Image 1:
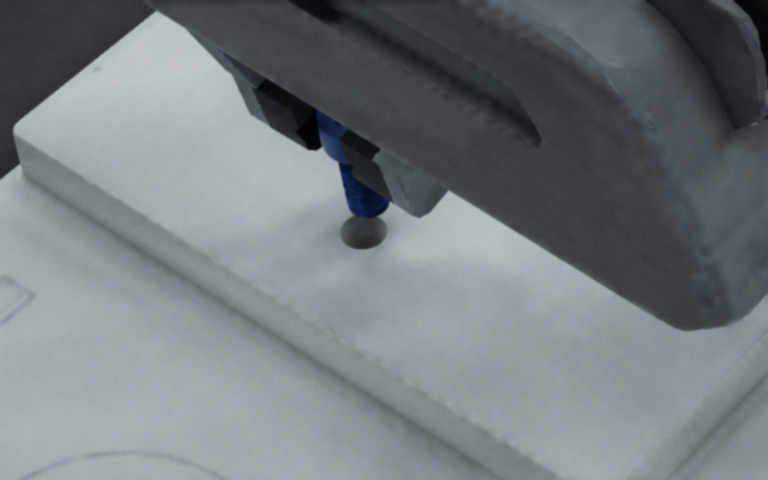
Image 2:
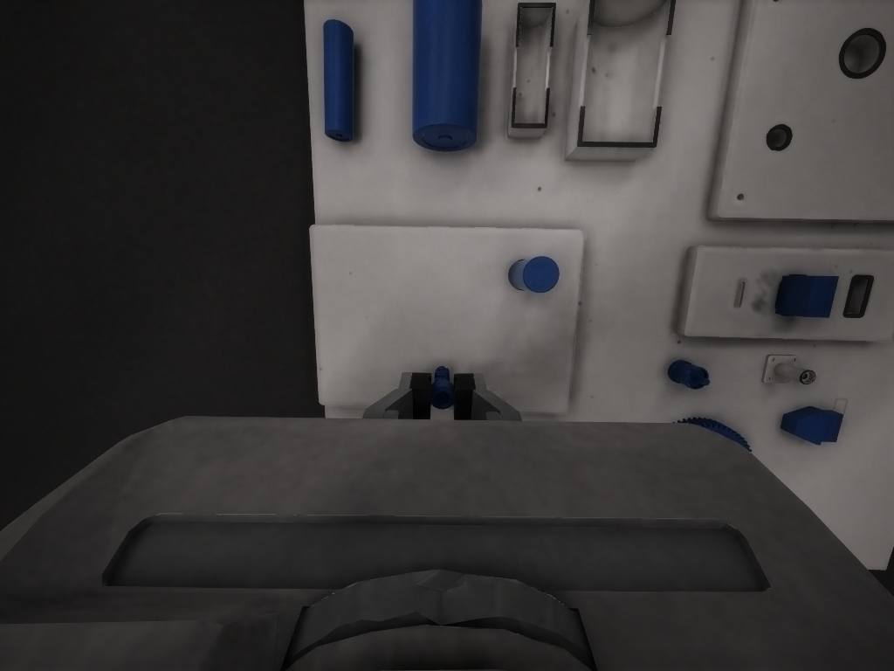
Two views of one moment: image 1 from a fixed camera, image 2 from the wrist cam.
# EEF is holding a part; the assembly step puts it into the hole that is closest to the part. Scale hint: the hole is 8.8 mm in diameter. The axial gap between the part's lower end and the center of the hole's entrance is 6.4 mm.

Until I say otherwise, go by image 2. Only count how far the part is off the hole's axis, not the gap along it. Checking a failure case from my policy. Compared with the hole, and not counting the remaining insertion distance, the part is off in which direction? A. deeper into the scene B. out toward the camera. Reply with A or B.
B
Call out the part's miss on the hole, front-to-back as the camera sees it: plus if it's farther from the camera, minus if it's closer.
-2.2 mm
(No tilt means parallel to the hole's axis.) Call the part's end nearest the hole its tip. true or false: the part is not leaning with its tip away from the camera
true
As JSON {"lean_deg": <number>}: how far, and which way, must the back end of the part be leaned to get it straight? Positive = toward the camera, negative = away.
{"lean_deg": 7}
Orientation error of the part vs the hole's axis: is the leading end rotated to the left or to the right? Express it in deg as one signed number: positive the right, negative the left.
-4
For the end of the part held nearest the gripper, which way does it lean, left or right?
right
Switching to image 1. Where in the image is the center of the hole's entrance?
(363,231)
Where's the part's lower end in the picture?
(369,202)
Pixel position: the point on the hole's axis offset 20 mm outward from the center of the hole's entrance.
(355,159)
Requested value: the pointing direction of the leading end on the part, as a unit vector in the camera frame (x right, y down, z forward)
[0.11, 0.56, 0.82]
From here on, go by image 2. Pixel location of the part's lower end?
(442,373)
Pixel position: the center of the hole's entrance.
(442,373)
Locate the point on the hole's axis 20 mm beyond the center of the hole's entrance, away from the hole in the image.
(440,385)
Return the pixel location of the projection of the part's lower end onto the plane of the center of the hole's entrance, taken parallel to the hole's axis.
(442,370)
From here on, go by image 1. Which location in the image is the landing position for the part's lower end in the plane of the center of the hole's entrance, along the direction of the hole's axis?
(371,224)
